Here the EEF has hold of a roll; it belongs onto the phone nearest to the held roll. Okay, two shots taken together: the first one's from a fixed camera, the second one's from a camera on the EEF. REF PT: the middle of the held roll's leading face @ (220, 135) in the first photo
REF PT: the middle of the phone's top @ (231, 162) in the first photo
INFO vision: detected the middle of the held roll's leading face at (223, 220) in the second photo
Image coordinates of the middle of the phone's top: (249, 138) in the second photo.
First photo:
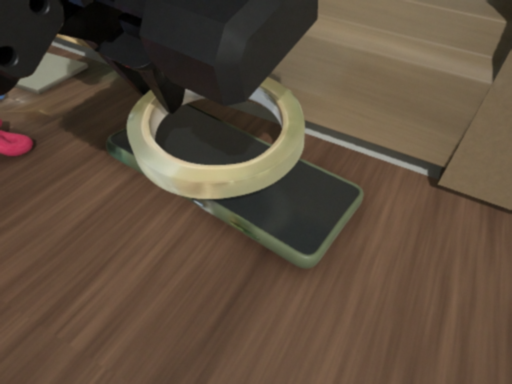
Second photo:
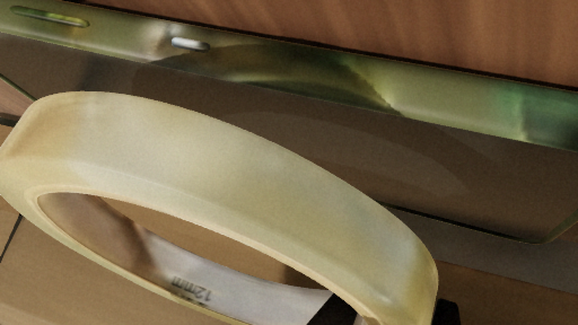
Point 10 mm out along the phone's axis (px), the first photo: (232, 150)
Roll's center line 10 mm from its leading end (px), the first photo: (218, 122)
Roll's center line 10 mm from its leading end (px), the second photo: (206, 259)
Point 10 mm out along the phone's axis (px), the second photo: (236, 173)
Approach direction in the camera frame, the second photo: [0.30, -0.92, 0.26]
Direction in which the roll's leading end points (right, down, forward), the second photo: [0.33, -0.84, 0.43]
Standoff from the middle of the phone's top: 23.6 mm
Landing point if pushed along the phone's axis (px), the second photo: (254, 130)
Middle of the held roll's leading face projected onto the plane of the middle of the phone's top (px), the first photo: (219, 165)

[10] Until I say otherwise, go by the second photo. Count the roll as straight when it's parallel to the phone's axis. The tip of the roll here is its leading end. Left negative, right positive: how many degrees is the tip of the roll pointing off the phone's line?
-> 4°

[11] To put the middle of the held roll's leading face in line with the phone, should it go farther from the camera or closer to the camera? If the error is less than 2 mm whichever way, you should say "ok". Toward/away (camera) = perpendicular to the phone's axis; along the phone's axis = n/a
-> Farther

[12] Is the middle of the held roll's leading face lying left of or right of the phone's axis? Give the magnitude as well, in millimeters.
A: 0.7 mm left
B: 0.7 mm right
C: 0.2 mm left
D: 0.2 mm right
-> B

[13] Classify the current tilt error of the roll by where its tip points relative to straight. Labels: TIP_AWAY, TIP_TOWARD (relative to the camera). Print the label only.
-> TIP_AWAY

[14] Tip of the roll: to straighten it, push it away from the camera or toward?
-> Toward

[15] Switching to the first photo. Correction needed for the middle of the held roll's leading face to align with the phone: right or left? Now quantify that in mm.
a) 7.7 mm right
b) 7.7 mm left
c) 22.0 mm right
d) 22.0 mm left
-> a

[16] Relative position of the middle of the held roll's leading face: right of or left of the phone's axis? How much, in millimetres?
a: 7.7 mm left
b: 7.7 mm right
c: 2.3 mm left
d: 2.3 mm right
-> a

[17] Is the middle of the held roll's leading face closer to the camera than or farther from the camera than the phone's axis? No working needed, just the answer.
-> Closer

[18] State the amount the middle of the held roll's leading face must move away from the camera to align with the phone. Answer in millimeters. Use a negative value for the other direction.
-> +4.0
